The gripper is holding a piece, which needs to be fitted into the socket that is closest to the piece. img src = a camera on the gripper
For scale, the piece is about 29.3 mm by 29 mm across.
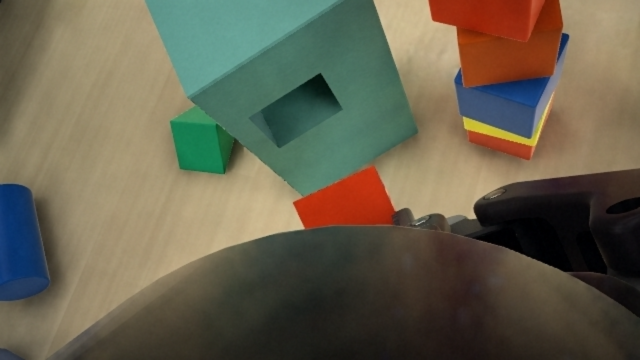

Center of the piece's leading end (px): [343, 197]
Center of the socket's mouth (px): [298, 113]
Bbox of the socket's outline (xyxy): [247, 72, 343, 148]
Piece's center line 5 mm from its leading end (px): [348, 209]
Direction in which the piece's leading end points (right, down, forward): [-0.33, -0.85, 0.41]
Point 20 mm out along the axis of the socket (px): [320, 154]
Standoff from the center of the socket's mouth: 39 mm
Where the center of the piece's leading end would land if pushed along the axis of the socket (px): [297, 113]

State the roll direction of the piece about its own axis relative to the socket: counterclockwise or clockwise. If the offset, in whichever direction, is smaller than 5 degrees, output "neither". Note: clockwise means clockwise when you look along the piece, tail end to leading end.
neither

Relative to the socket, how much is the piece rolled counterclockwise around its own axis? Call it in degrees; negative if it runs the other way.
-1.9

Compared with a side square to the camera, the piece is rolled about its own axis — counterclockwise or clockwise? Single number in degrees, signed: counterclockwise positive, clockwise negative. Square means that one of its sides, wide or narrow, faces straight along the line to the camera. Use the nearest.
6.1

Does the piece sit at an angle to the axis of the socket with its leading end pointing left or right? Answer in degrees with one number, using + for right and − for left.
6.0

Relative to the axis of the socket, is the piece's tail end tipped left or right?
Left

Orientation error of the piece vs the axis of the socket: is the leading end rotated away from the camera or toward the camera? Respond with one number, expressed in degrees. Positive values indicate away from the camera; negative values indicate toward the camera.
-0.2
